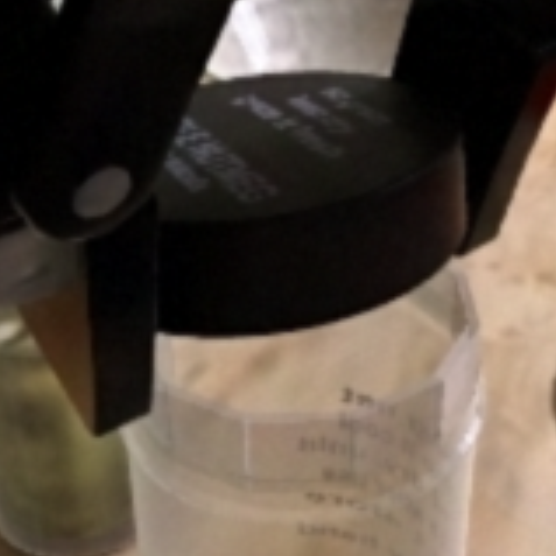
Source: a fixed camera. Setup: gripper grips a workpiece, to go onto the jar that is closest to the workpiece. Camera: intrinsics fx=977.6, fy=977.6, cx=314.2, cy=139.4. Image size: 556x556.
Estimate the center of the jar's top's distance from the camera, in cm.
12.3 cm

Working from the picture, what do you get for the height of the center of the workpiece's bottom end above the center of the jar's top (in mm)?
6 mm

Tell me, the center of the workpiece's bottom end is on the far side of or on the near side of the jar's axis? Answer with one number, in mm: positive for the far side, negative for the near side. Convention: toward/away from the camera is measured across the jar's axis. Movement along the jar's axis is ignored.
7

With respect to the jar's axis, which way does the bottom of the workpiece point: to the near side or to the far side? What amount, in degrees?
near side, 5.1 degrees

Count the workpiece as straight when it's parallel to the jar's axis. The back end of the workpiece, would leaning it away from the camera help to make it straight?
No

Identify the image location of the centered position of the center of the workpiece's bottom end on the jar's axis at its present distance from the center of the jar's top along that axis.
(298, 260)

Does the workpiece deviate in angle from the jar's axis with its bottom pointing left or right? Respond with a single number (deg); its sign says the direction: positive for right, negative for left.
4.4

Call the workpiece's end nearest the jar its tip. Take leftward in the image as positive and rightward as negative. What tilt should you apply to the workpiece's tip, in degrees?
4.4°

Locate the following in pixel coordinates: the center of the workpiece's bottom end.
(266, 230)

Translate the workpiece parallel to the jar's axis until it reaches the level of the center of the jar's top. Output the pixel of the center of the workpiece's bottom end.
(268, 268)

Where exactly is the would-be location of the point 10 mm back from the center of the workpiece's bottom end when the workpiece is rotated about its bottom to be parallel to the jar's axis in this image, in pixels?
(263, 161)

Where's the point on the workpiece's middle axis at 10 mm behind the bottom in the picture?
(257, 158)

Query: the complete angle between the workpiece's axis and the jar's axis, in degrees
6.7 degrees
